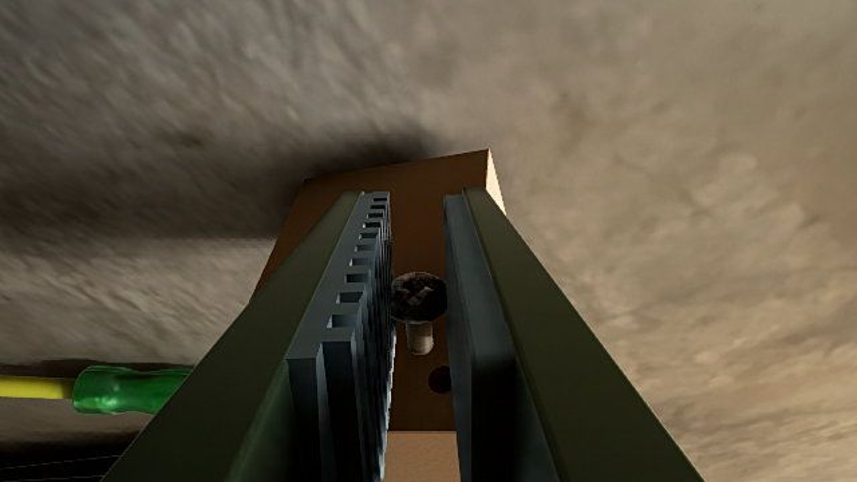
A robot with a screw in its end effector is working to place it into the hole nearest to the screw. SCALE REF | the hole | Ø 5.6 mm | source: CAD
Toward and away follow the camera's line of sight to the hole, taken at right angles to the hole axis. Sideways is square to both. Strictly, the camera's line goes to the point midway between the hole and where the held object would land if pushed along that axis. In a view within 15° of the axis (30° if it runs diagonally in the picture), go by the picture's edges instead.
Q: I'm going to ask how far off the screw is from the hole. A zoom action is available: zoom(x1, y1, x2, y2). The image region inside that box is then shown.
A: zoom(320, 250, 530, 460)
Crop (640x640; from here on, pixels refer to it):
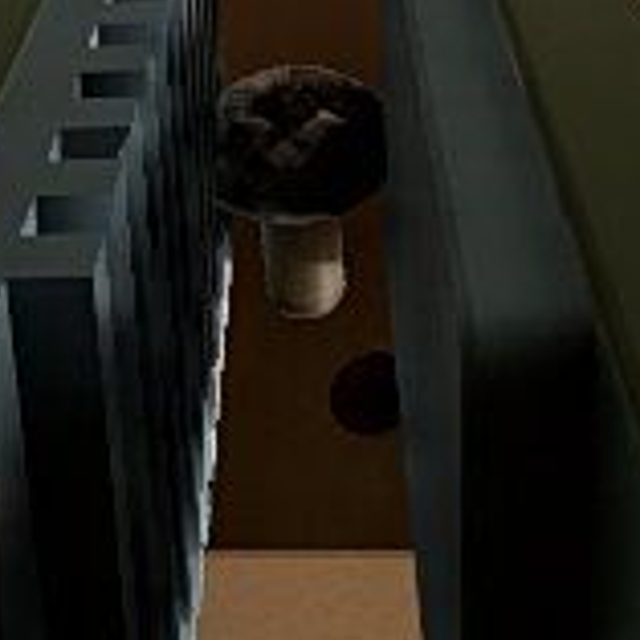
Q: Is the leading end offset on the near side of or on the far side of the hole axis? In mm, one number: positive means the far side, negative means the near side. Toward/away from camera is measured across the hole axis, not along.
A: -2.3
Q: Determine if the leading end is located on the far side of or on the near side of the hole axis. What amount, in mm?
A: near side, 2.3 mm
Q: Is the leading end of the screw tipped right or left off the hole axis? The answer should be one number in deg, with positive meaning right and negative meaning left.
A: -16
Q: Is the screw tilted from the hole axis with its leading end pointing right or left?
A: left
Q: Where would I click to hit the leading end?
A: [306, 291]
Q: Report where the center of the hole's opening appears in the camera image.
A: [372, 392]
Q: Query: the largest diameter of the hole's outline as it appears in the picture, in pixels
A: 93 px
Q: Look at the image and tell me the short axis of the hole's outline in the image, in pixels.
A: 79 px
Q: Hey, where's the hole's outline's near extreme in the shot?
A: [392, 428]
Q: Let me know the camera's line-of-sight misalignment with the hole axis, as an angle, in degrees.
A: 33 degrees
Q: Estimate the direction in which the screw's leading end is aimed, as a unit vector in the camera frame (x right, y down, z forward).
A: [0.05, 0.80, 0.60]
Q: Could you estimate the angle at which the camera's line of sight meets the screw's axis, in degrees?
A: 41 degrees
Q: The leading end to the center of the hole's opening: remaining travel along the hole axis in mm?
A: 15.3 mm
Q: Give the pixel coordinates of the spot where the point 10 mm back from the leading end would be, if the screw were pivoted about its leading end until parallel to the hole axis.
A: [247, 183]
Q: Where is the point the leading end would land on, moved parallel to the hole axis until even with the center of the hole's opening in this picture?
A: [380, 427]
